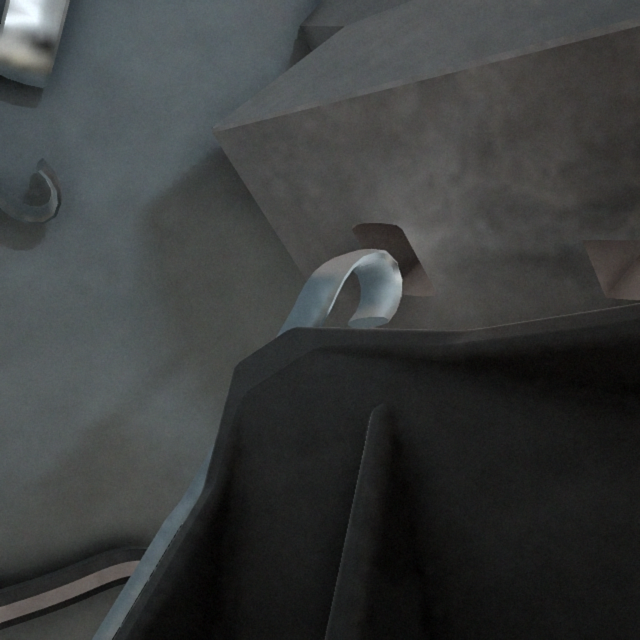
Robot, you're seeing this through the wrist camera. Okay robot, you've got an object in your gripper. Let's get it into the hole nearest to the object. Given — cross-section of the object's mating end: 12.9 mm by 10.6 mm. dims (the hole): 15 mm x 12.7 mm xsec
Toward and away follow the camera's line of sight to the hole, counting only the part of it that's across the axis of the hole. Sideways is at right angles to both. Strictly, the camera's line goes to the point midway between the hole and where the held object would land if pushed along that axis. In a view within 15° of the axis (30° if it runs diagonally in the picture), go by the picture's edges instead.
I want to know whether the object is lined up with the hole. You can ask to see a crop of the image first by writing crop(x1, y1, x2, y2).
crop(260, 170, 470, 380)
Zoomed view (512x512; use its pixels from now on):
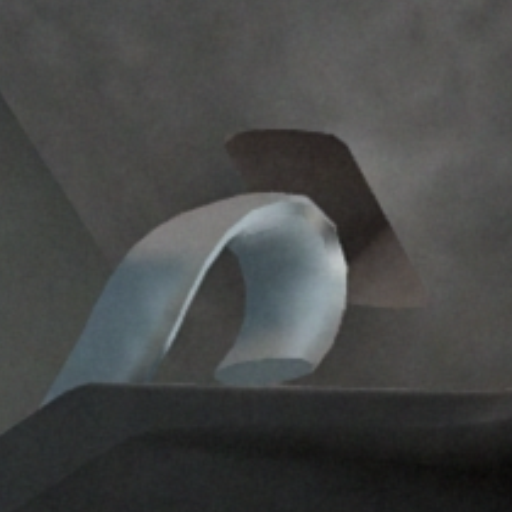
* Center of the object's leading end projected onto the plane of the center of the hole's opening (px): x=285, y=212
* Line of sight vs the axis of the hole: 59.8°
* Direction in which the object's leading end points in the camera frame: [0.46, -0.78, 0.41]
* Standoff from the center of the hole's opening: 1 mm
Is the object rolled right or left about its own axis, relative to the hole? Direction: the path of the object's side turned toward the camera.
Left
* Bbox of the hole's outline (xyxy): [215, 128, 438, 312]
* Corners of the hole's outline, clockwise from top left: x=215, y=130, x=338, y=128, x=438, y=312, x=313, y=300
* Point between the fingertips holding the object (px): x=58, y=465
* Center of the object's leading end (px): x=279, y=218
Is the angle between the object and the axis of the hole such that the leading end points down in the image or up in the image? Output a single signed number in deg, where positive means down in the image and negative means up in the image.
-13.4
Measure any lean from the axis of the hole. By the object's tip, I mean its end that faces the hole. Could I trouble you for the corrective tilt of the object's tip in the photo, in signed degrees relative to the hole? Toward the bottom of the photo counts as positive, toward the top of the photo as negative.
+13.4°
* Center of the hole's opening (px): x=325, y=220
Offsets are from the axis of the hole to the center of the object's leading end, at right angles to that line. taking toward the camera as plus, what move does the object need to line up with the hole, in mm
+3 mm
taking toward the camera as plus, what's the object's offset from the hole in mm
-3 mm
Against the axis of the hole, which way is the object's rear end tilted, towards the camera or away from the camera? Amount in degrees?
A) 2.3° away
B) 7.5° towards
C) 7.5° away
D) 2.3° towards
D
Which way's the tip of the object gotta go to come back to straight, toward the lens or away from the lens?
Toward
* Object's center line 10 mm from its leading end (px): x=214, y=331
